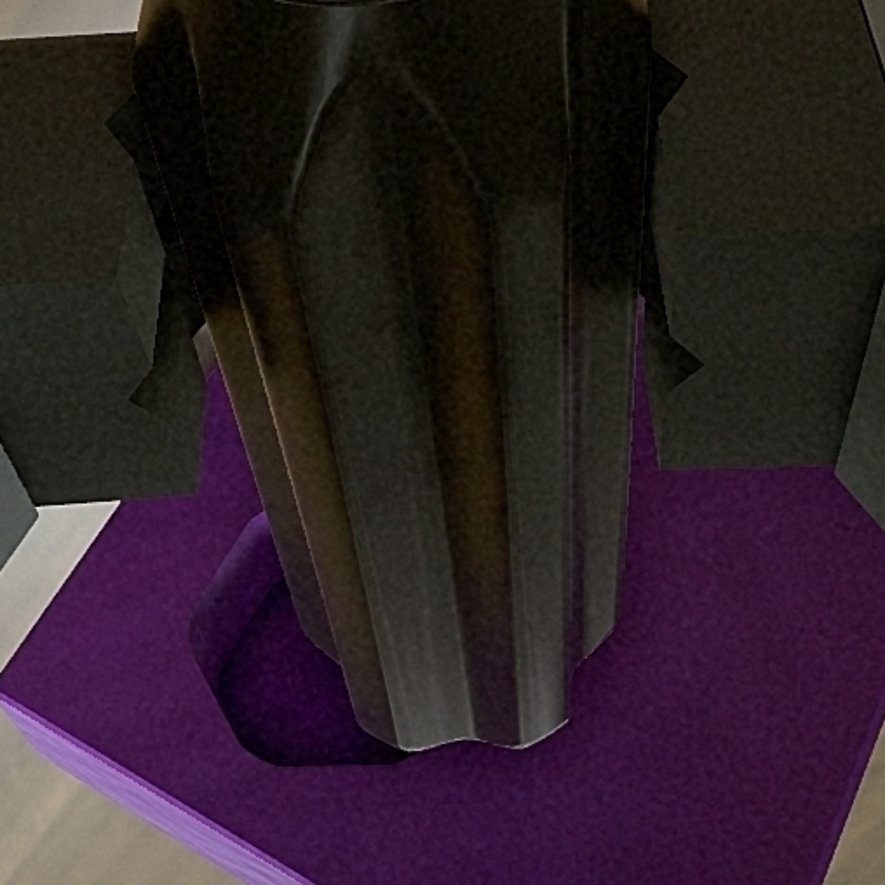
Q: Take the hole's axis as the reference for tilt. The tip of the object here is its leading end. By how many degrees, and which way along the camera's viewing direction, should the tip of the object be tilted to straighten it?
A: 3° away from the camera
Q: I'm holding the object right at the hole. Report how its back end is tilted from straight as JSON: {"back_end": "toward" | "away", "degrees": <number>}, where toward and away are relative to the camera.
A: {"back_end": "away", "degrees": 3}
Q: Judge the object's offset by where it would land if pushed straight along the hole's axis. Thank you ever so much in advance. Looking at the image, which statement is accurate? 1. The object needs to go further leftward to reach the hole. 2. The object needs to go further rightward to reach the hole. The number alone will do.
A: 1
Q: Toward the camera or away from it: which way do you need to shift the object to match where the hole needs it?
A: Away
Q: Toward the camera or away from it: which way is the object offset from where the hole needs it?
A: Toward
